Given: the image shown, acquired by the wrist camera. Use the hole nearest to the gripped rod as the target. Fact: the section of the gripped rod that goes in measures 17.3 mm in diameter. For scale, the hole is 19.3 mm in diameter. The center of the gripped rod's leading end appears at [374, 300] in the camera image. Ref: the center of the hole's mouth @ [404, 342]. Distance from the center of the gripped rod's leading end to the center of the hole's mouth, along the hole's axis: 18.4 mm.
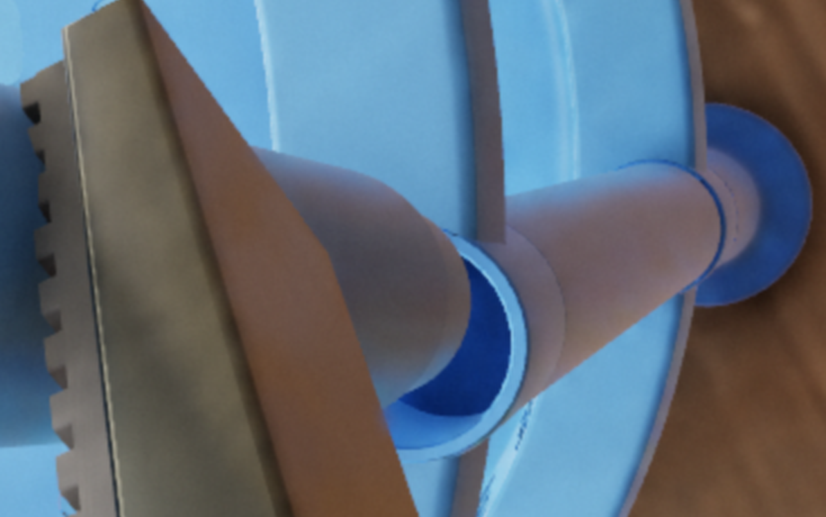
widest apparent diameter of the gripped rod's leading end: 197 px
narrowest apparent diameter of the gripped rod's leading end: 194 px
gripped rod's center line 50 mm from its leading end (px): [209, 285]
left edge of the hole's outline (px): [300, 339]
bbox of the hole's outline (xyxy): [300, 238, 511, 447]
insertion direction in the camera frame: [0.36, -0.03, 0.93]
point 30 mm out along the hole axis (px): [341, 371]
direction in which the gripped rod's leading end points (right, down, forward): [0.41, 0.06, 0.91]
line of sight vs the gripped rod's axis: 14°
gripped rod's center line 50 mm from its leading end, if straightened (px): [246, 347]
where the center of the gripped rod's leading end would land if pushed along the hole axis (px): [410, 286]
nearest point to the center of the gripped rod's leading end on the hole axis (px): [367, 360]
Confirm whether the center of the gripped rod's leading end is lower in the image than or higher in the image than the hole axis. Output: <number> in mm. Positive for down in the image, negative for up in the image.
-5.3
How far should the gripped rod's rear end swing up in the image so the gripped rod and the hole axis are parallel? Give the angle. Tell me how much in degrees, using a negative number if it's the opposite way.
-5
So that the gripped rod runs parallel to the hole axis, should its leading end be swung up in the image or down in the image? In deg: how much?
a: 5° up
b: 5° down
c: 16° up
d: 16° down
a
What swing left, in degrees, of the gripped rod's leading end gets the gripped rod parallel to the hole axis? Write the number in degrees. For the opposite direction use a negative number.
3
